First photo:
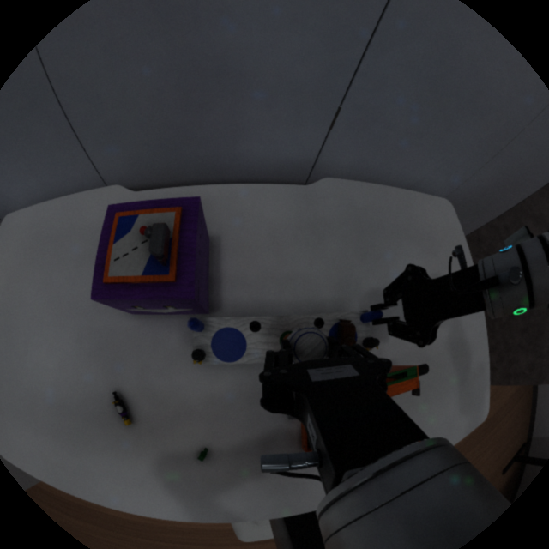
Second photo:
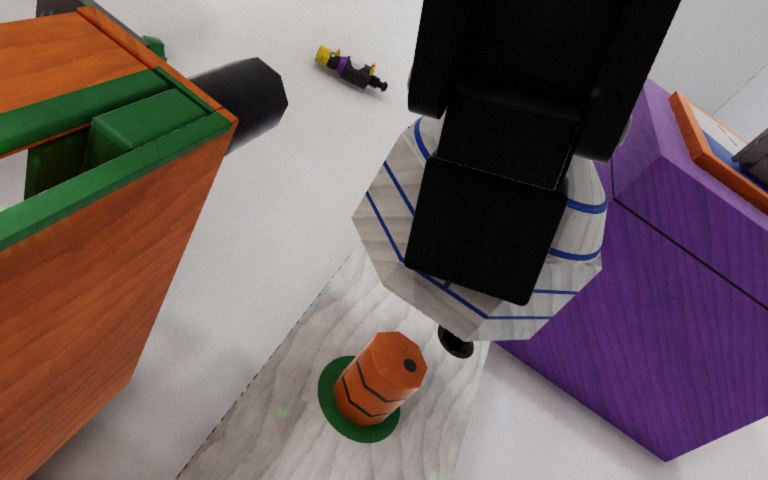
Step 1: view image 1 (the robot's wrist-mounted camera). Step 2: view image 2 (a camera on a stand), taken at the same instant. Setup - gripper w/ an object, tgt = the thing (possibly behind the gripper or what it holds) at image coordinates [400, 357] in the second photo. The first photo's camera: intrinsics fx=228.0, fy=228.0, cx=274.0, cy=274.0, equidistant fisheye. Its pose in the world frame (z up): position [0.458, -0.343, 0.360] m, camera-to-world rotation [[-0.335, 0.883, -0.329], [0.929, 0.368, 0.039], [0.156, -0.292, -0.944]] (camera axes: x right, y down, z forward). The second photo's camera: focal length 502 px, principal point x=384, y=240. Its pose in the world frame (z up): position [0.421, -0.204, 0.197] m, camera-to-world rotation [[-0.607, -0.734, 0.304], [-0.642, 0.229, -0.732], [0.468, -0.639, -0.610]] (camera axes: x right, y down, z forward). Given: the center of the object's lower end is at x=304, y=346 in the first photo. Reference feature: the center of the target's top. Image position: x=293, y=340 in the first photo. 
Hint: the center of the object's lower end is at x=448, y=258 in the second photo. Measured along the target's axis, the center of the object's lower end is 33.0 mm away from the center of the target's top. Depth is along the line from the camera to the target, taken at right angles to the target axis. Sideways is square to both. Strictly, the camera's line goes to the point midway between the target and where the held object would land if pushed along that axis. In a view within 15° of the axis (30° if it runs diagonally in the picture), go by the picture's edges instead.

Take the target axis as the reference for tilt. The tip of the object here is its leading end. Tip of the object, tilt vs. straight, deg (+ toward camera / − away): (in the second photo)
4°

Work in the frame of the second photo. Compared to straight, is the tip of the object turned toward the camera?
Yes

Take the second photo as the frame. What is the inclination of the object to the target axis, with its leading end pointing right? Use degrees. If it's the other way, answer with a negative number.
3

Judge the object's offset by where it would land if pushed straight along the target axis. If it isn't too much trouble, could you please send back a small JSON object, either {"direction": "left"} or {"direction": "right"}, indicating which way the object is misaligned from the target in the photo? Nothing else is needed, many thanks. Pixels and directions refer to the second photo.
{"direction": "left"}

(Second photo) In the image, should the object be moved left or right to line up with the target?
Right
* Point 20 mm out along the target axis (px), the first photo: x=297, y=339
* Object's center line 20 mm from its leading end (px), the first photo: x=309, y=348
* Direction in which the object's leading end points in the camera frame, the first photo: [-0.07, 0.25, 0.96]
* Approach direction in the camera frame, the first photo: [-0.16, 0.29, 0.94]
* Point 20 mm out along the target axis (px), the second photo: x=446, y=310
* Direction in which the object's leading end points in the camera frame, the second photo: [-0.46, 0.70, 0.54]
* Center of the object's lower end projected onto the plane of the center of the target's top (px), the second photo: x=369, y=347
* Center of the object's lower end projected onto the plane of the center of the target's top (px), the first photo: x=296, y=346
